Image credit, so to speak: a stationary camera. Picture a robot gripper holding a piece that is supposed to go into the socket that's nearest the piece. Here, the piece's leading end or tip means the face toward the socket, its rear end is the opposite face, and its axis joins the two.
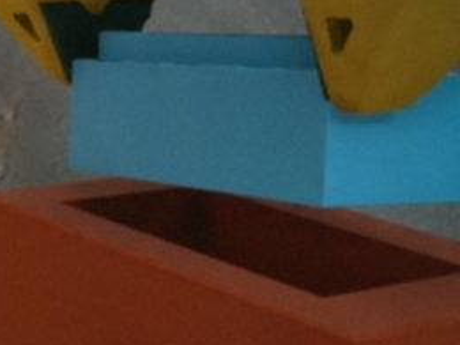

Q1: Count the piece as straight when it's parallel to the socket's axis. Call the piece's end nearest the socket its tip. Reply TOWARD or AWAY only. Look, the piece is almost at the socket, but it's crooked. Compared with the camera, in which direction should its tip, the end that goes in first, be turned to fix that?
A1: AWAY
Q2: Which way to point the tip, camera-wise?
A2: Away from the camera.
